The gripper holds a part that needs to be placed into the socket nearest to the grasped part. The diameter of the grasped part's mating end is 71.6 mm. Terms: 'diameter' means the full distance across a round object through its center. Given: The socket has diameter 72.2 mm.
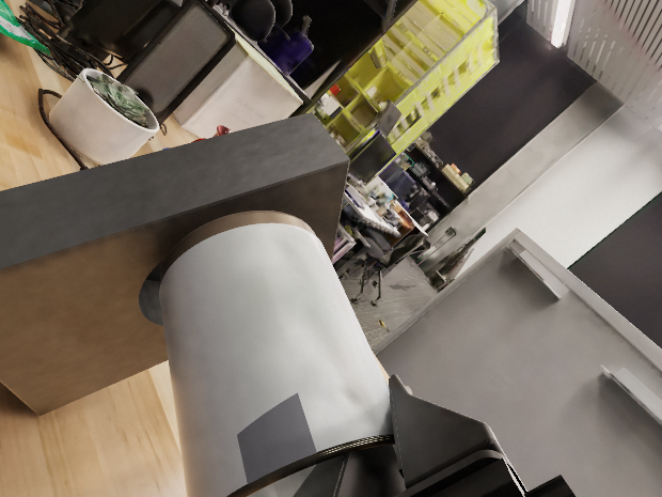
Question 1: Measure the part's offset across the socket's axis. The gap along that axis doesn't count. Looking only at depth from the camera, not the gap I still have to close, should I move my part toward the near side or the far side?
Toward the far side.
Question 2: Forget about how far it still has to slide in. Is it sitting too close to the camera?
Yes
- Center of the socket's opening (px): (218,279)
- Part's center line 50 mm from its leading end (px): (272,364)
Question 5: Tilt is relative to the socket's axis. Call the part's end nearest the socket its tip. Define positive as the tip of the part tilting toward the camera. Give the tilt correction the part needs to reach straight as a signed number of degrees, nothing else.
4
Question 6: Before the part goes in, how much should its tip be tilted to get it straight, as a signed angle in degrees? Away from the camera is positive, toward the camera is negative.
-4°
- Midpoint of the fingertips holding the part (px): (387,397)
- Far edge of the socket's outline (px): (236,310)
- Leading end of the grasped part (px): (242,262)
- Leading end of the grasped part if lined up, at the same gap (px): (225,294)
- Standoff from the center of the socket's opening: 9.0 mm
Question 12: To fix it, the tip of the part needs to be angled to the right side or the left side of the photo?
It needs to be angled to the left side.
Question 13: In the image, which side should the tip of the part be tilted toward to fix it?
Left
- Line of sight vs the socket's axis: 57°
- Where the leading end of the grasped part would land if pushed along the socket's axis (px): (234,247)
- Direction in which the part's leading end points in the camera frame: [-0.36, -0.72, 0.60]
